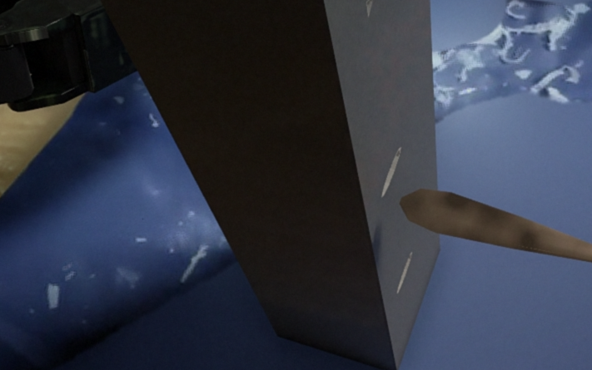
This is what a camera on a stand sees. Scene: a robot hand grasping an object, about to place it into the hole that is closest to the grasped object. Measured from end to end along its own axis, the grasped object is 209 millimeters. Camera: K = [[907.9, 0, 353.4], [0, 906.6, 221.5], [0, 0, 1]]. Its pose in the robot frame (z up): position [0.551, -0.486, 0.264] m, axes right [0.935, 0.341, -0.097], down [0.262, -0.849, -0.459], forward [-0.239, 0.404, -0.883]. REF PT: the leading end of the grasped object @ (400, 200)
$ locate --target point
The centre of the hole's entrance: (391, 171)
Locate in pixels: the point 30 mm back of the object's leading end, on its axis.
(547, 240)
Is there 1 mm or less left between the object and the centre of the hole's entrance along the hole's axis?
no
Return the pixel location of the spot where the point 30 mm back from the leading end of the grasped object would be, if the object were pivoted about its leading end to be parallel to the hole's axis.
(547, 240)
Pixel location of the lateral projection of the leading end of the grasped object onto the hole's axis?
(412, 177)
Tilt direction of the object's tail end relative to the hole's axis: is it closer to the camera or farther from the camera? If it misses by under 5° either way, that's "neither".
neither
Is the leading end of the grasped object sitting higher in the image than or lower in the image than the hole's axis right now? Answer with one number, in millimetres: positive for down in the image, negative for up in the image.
5.2
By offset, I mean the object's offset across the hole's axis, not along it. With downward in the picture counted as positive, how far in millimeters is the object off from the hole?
+5.2 mm
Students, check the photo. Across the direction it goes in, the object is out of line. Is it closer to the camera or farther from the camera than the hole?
Closer
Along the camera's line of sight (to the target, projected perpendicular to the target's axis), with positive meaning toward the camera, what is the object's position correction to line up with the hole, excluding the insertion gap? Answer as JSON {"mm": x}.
{"mm": -5.9}
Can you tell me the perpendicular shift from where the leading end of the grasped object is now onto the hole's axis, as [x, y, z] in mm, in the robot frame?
[0.0, 7.3, -2.9]
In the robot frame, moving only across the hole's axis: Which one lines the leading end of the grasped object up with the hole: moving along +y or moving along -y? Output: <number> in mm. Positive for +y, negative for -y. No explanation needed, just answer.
7.3
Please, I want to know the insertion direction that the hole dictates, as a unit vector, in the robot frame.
[-1.00, 0.00, 0.00]
